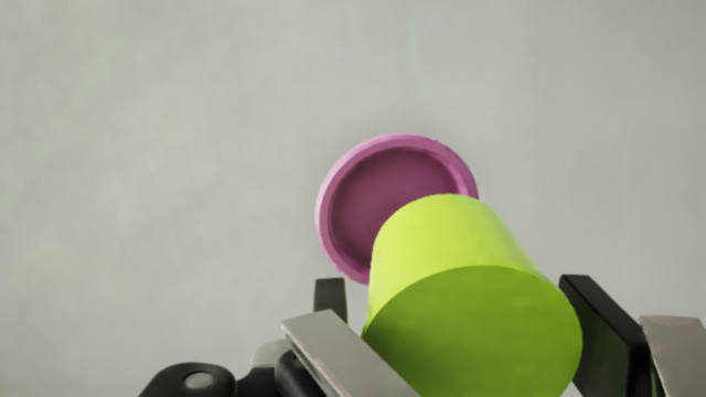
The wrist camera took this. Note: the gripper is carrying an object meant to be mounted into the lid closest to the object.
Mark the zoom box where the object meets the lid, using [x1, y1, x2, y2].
[220, 27, 590, 397]
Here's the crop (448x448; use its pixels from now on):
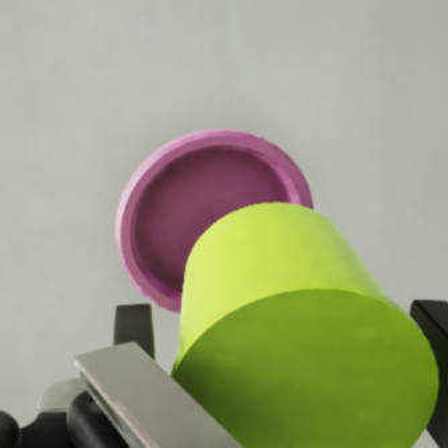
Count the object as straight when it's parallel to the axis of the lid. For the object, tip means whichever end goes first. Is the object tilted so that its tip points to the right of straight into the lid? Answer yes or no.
yes
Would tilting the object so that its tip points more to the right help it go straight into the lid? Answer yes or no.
no
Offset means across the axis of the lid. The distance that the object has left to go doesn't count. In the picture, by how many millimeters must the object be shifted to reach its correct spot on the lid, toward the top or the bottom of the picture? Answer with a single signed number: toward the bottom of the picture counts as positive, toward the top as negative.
-4 mm
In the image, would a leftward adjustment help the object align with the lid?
Yes
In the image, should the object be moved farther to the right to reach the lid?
No
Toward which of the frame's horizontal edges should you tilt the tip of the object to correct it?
Toward the bottom edge
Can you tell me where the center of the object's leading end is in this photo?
(267, 272)
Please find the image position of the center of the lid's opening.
(216, 226)
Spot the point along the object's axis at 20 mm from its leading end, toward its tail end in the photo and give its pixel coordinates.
(284, 318)
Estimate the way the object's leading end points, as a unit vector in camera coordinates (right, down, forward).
[-0.06, -0.40, 0.91]
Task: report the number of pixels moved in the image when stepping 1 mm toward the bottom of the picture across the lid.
3.9
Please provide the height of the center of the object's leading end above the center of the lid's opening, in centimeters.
2.4
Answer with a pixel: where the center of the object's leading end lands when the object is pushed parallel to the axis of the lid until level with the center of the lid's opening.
(243, 242)
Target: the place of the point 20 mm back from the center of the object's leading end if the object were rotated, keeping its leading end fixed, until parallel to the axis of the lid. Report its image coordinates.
(293, 302)
